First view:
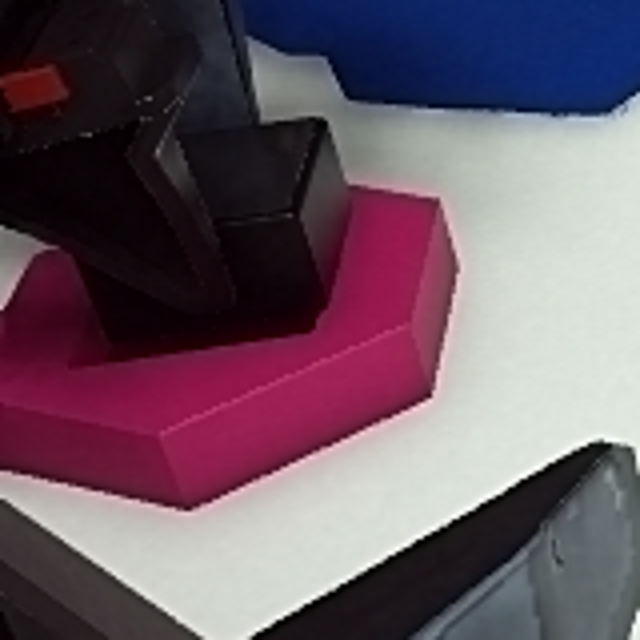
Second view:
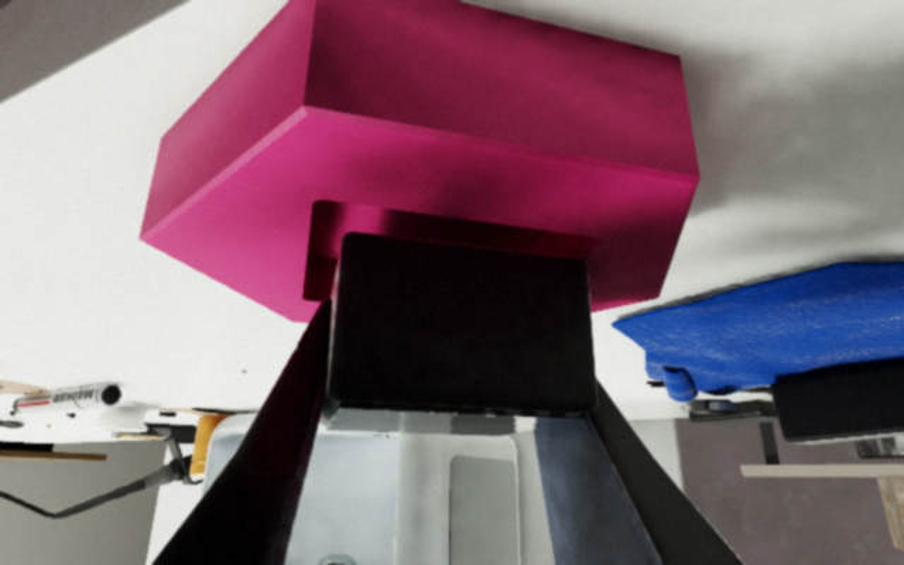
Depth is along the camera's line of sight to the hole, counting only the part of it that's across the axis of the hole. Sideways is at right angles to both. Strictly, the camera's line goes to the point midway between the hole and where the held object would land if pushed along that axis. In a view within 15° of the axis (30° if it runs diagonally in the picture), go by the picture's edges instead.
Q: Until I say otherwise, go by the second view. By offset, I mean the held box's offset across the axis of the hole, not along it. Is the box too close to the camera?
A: No.
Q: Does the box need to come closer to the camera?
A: Yes.
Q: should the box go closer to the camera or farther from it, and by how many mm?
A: closer to the camera, 6 mm
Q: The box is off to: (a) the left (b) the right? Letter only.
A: b
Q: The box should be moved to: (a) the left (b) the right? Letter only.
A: a
